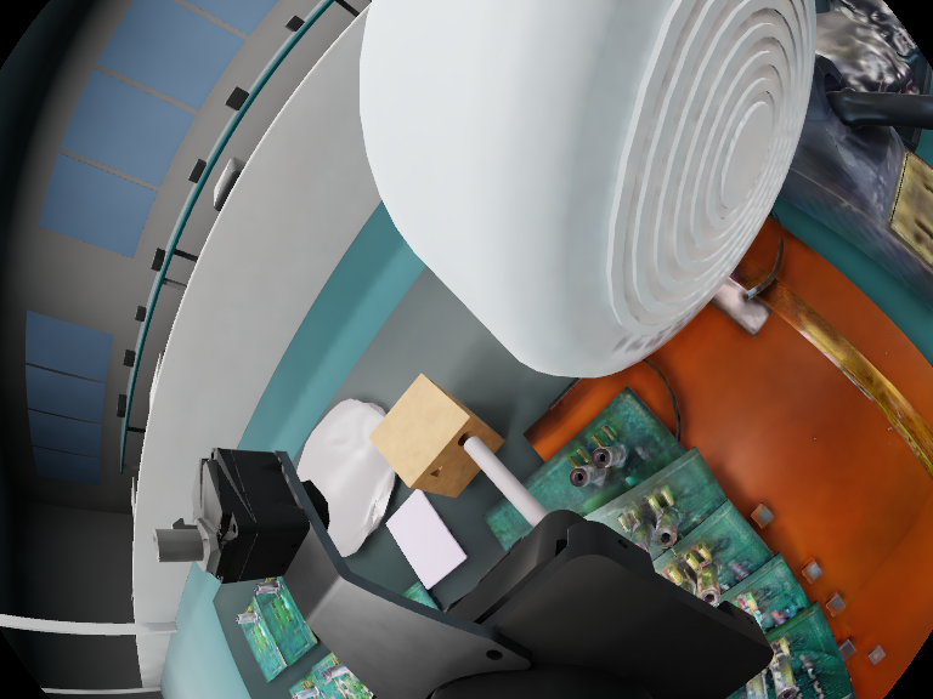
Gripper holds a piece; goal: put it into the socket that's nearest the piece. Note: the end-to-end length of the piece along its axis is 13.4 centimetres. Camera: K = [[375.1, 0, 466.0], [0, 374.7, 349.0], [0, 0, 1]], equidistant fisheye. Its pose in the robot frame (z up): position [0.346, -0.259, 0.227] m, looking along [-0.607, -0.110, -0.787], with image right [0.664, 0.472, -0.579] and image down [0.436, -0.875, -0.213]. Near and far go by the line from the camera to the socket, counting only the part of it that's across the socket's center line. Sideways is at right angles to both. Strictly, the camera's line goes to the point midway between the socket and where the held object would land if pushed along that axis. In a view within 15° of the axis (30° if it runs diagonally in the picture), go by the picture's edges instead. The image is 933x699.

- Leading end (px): (470, 442)
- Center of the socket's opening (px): (465, 438)
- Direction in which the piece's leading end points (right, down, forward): [-0.56, -0.51, 0.64]
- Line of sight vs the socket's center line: 61.7°
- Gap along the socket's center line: 8.3 mm
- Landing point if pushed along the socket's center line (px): (461, 433)
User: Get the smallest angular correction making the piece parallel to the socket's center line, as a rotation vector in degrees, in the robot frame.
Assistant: [0, 4, 4]
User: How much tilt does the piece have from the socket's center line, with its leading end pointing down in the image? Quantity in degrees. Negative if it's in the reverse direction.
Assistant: -5.1
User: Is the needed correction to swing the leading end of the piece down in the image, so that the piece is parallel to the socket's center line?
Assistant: Yes
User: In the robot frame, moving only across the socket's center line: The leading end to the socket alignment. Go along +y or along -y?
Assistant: -y
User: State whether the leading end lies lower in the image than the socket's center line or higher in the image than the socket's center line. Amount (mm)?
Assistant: 0.4 mm higher
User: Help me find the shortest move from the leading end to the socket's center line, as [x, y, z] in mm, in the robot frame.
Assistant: [-0.2, -3.5, -7.6]
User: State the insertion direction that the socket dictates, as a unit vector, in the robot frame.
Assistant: [-1.00, 0.05, 0.00]
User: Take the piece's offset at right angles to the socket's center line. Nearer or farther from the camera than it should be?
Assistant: nearer
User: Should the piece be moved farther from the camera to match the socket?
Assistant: Yes
